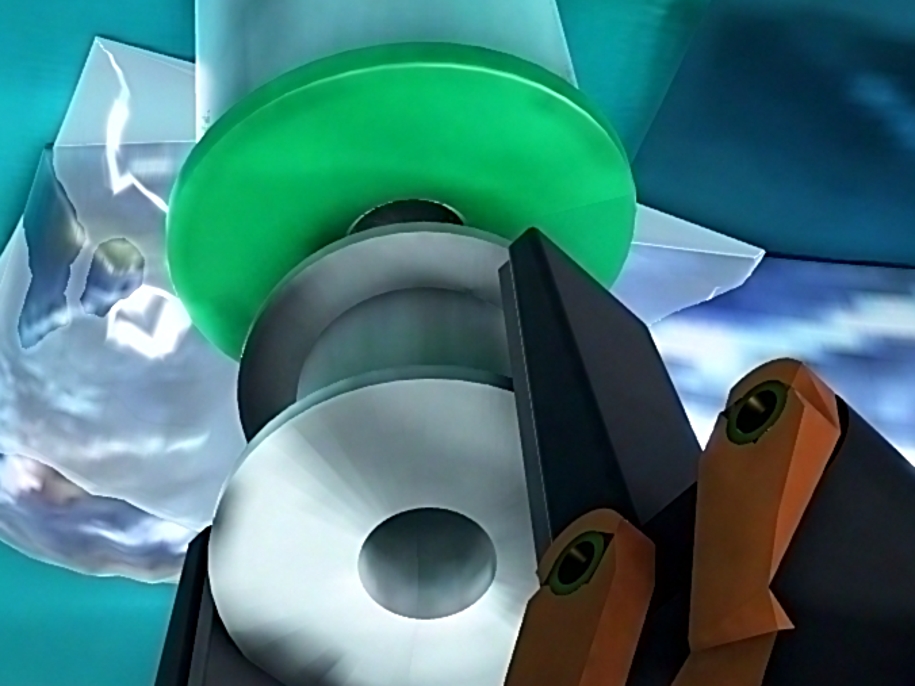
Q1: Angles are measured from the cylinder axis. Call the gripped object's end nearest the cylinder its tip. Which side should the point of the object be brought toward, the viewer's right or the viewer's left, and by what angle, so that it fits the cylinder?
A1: The viewer's left, 4°
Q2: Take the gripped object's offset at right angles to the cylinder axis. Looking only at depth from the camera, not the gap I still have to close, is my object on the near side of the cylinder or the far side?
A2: It's on the far side.
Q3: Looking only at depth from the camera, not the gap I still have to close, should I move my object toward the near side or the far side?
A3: Toward the near side.
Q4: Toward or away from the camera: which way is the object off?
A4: Away from the camera
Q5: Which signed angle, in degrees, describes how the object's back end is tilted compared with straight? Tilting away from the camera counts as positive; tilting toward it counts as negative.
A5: -19°
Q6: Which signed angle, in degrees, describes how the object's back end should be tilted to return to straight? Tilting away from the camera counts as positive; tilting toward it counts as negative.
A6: +19°
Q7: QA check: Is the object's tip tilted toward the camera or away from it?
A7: The tip is tilted 19° away from the camera.
